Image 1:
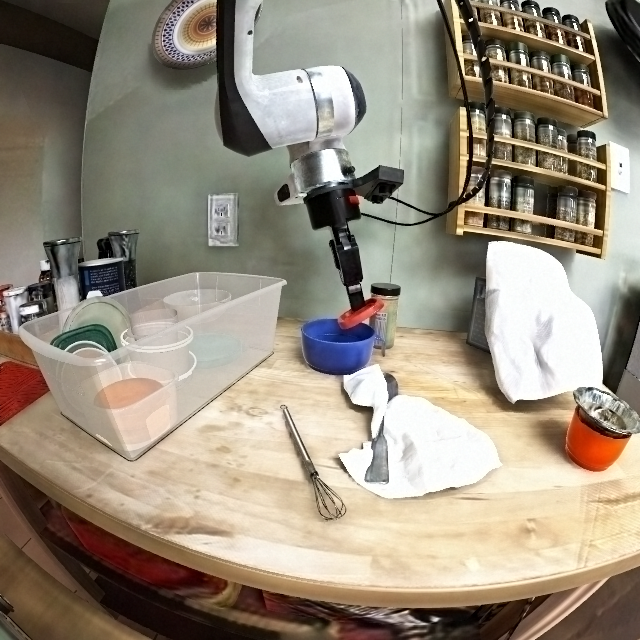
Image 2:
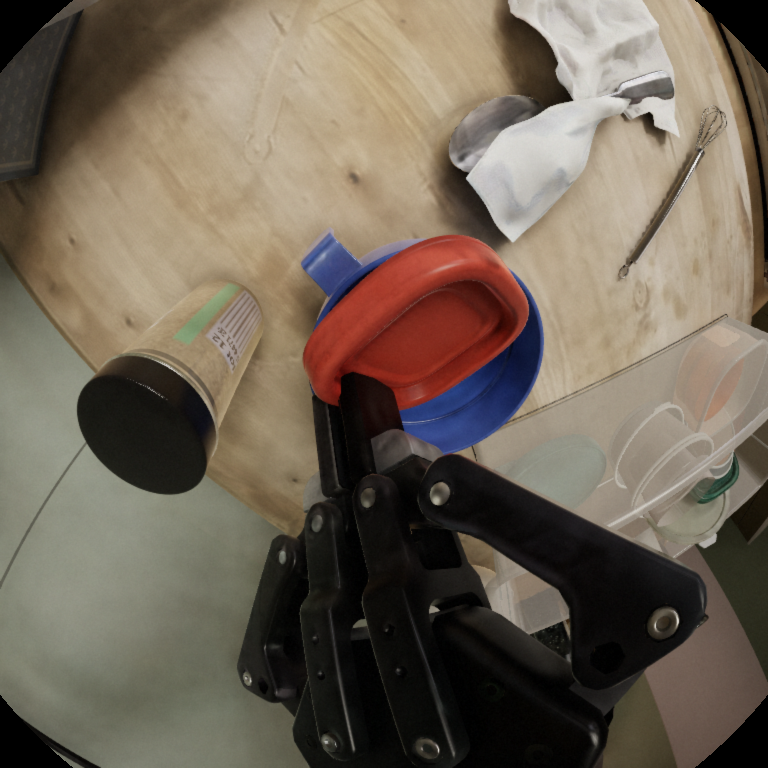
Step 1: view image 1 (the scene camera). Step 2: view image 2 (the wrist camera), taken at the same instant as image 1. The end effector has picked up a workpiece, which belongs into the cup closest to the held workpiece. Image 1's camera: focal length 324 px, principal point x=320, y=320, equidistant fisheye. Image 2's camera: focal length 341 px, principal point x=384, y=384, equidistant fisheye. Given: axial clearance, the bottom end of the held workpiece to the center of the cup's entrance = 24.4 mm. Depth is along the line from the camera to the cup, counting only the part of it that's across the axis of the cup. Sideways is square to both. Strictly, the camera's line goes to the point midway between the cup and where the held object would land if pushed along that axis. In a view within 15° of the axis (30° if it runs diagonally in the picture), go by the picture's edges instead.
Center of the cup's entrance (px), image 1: x=338, y=329
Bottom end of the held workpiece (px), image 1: x=360, y=315
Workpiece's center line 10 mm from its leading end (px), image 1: x=357, y=309
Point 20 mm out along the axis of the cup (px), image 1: x=339, y=316
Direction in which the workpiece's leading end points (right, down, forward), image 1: [0.51, 0.84, 0.16]
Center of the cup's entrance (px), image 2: x=434, y=370
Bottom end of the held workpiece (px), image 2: x=418, y=334
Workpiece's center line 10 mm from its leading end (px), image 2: x=431, y=359
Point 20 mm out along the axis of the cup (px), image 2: x=445, y=397
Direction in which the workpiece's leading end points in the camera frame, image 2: [-0.37, -0.83, 0.42]
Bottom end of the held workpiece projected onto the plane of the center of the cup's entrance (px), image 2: x=406, y=309
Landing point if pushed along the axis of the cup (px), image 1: x=359, y=332
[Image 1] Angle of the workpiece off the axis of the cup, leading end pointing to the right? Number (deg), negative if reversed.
33.1
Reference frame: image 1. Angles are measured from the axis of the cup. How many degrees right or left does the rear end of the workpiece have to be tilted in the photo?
33.1° right.
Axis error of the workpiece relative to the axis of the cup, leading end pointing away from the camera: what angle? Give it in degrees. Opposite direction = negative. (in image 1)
-3.2
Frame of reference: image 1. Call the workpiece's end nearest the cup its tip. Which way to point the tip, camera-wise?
Away from the camera.
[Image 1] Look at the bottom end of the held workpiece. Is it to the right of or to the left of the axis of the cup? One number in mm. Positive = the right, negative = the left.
30.6
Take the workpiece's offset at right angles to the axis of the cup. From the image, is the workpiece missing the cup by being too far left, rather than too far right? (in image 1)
No
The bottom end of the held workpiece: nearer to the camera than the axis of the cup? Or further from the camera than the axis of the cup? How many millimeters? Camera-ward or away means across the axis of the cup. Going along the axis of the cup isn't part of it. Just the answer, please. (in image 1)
Nearer, 6.2 mm
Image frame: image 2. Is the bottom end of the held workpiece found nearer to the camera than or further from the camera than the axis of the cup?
Nearer
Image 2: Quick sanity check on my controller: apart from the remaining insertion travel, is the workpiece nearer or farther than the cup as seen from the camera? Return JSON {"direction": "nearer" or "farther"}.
{"direction": "nearer"}
